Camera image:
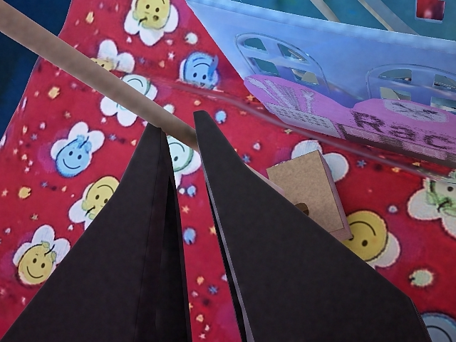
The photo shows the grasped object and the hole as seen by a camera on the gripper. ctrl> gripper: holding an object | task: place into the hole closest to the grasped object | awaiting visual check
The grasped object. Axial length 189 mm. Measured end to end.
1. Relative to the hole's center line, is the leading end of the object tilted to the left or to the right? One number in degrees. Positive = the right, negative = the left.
-1
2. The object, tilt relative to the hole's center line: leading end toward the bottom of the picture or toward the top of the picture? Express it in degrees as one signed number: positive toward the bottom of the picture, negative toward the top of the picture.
-5
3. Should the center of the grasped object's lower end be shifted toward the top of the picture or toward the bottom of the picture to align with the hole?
Down
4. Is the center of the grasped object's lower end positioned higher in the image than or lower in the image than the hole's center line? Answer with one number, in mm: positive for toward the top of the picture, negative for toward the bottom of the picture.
2.9
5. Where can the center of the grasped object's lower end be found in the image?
[279, 194]
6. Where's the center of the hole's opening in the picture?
[300, 211]
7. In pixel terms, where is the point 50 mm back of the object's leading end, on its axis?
[242, 170]
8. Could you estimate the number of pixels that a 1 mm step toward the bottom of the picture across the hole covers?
2.0
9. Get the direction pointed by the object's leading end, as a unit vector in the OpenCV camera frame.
[0.35, 0.21, 0.91]
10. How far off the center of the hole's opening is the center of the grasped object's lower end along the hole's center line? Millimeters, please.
24.0 mm
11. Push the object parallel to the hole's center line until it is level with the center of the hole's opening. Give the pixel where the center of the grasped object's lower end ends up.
[293, 206]
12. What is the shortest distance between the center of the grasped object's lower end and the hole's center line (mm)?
4.4 mm
